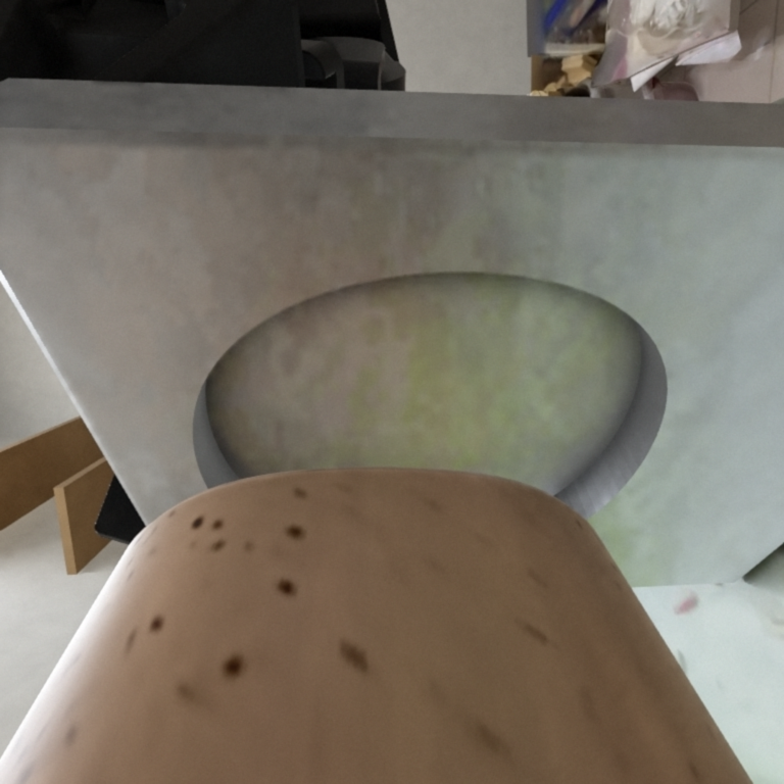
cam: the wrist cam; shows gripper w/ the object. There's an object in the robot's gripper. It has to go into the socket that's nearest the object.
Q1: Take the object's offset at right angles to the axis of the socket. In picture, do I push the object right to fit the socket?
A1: Yes

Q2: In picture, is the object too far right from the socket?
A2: No

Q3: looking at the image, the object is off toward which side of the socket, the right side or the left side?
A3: the left side

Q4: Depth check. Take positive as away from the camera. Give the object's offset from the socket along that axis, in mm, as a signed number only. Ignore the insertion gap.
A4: +8

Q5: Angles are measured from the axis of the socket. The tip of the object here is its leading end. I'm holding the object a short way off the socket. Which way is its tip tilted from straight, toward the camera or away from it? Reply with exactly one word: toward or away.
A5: away

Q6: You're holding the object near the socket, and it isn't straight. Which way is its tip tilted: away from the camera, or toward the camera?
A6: away

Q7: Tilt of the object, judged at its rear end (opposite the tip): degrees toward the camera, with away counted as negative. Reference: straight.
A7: 2°
